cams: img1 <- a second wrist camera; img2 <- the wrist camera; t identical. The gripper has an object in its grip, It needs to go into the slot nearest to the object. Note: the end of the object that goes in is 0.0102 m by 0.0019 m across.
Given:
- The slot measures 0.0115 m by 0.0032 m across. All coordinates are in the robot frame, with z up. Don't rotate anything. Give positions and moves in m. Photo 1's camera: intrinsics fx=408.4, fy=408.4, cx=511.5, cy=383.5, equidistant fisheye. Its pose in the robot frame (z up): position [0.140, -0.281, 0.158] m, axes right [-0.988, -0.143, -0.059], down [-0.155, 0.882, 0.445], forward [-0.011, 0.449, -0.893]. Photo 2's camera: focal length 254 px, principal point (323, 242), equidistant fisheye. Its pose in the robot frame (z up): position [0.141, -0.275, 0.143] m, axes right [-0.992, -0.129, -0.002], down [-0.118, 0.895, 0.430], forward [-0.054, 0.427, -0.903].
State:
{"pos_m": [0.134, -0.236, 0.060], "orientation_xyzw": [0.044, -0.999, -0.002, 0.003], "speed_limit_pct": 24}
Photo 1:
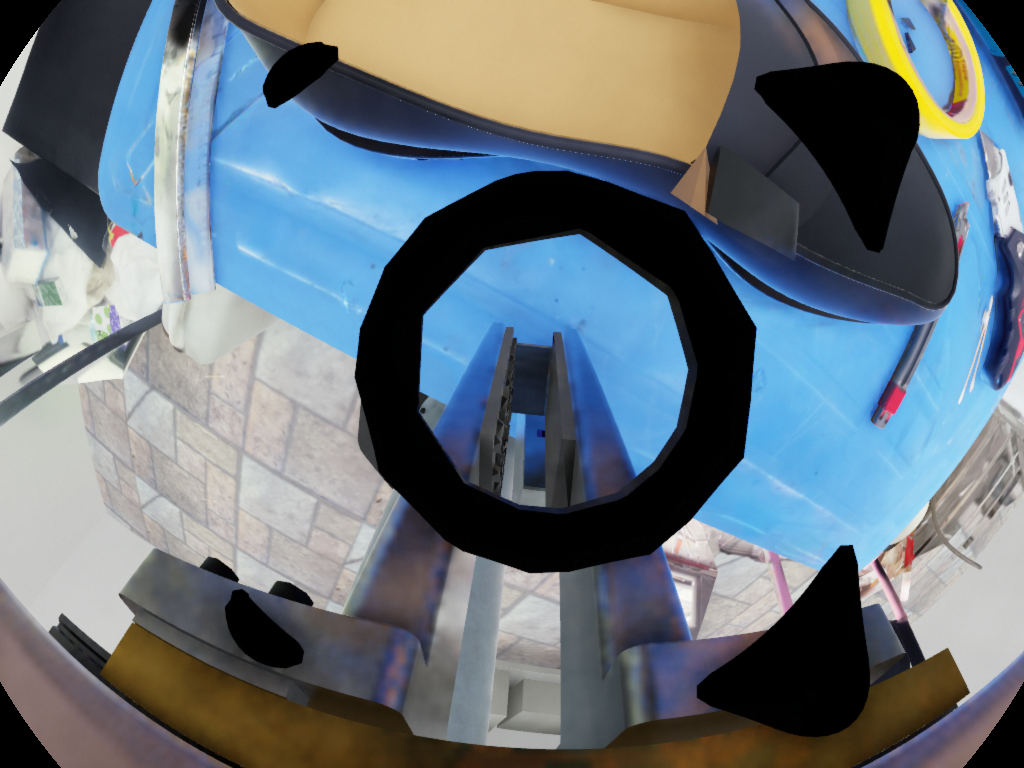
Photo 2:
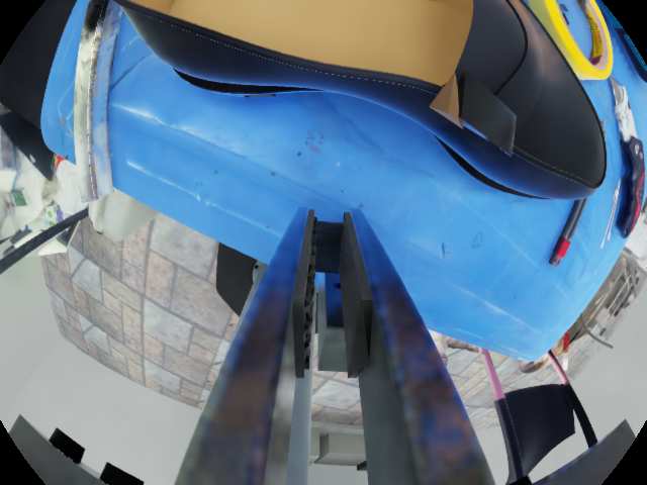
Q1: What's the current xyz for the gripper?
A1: [0.134, -0.236, 0.060]
